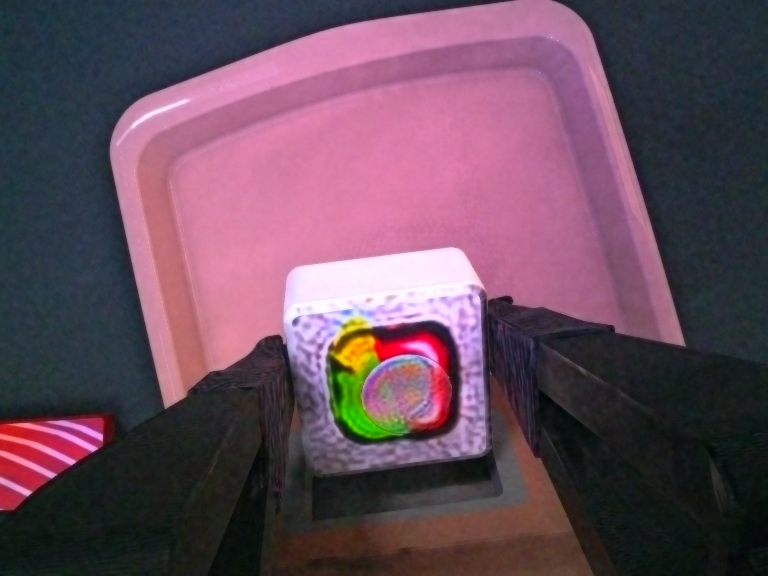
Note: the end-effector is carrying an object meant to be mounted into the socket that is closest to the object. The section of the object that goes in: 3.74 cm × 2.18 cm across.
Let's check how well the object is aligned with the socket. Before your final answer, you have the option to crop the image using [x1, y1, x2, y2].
[130, 176, 530, 576]
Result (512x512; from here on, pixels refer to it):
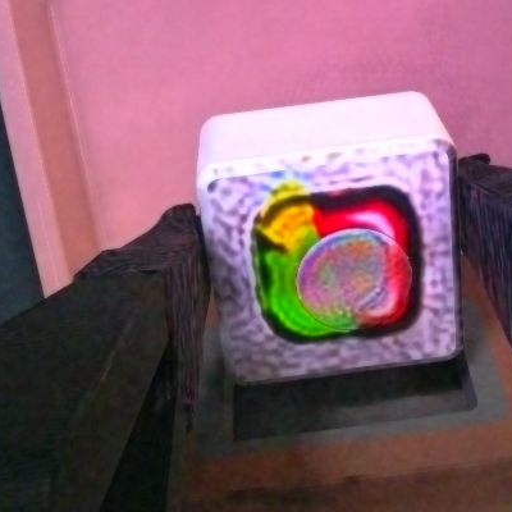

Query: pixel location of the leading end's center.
[341, 341]

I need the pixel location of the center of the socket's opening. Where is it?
[344, 371]

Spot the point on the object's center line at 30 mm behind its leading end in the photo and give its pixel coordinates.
[325, 173]

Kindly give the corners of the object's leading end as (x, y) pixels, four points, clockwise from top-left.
[232, 321], [437, 296], [463, 363], [231, 392]

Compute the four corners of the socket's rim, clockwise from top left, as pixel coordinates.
[225, 336], [451, 308], [480, 410], [223, 442]

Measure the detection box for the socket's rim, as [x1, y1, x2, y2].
[223, 308, 480, 442]

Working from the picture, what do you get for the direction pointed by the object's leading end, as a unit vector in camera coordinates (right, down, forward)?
[0.09, 0.93, 0.36]

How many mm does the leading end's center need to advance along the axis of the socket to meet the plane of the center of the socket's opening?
3.4 mm

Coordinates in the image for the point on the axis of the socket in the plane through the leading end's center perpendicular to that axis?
[343, 355]

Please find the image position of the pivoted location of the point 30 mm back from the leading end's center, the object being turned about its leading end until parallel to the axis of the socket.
[324, 190]

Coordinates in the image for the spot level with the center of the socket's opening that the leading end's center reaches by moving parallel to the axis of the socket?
[343, 356]

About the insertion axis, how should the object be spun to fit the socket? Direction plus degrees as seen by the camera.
CW 2°

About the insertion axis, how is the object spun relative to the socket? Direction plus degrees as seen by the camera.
CCW 2°

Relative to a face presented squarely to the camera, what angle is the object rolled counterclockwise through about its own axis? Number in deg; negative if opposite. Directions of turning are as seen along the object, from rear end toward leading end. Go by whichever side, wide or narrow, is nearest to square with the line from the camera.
3

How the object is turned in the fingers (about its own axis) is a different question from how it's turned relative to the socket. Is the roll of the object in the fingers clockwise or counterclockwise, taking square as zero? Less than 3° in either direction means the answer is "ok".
ok

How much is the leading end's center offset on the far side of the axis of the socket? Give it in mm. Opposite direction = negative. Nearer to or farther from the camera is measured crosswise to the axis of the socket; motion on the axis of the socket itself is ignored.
3.5

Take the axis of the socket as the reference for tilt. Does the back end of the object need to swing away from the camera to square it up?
No

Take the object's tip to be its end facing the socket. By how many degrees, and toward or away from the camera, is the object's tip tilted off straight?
10 degrees, toward the camera.
